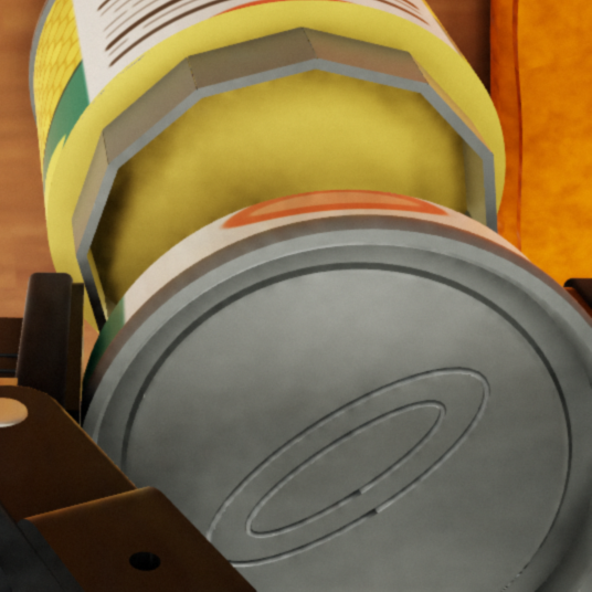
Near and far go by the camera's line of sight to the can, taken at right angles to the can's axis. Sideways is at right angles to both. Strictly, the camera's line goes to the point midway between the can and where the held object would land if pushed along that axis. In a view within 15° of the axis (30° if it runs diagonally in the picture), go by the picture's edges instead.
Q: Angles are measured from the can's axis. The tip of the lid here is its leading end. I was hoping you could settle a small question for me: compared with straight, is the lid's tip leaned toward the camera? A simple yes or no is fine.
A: No

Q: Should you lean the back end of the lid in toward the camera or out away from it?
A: away

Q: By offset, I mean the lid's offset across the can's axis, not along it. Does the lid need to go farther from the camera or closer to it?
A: Closer to the camera, by 12.4 mm.
